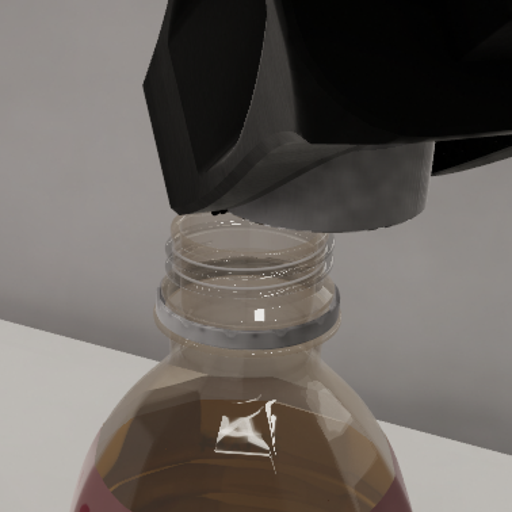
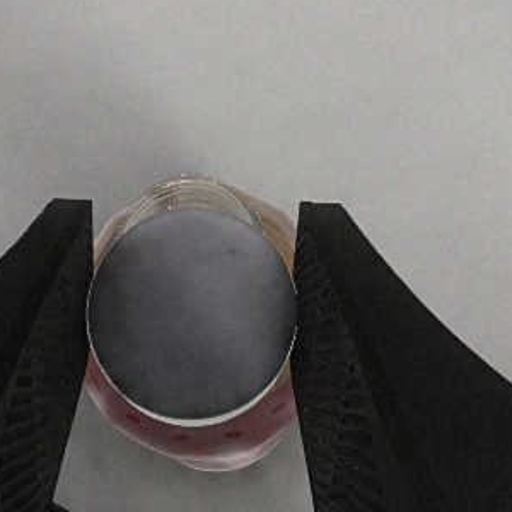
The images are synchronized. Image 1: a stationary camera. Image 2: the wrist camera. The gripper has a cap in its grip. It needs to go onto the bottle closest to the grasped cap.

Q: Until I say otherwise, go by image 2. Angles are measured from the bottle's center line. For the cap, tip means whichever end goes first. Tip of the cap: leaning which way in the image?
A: Left

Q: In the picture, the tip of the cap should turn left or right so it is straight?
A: right

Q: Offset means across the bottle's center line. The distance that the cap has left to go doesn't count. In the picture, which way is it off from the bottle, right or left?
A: right

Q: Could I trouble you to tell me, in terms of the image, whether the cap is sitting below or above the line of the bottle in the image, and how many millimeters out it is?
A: Below, 16.0 mm

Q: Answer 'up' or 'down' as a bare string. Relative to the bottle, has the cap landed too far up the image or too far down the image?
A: down

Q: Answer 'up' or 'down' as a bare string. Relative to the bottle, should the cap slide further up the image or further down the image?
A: up
